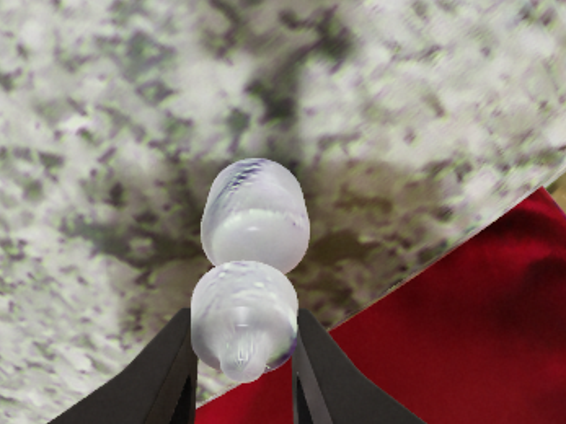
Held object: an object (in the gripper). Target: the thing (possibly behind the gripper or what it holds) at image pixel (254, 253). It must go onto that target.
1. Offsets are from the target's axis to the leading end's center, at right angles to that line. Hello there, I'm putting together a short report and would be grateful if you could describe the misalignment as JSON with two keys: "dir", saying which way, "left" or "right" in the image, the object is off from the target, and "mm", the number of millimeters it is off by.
{"dir": "left", "mm": 2}
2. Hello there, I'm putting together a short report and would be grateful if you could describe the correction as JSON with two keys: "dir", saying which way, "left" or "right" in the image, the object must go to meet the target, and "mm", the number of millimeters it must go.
{"dir": "right", "mm": 2}
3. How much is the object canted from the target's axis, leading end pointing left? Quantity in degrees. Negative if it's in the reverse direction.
+0.5
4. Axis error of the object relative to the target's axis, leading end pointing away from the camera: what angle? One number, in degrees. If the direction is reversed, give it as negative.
-2.1
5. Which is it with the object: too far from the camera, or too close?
Too close to the camera, 2 mm.
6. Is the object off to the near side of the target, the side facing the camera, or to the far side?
near
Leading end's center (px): (244, 300)
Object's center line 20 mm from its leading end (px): (242, 367)
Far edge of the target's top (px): (253, 280)
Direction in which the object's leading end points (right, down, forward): [0.01, -0.48, 0.88]
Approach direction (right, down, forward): [0.02, -0.44, 0.90]
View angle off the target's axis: 33.4 degrees
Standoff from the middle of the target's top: 22 mm
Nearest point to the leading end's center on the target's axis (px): (253, 307)
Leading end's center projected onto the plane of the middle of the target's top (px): (247, 246)
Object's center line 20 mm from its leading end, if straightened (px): (241, 365)
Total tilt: 2.1 degrees
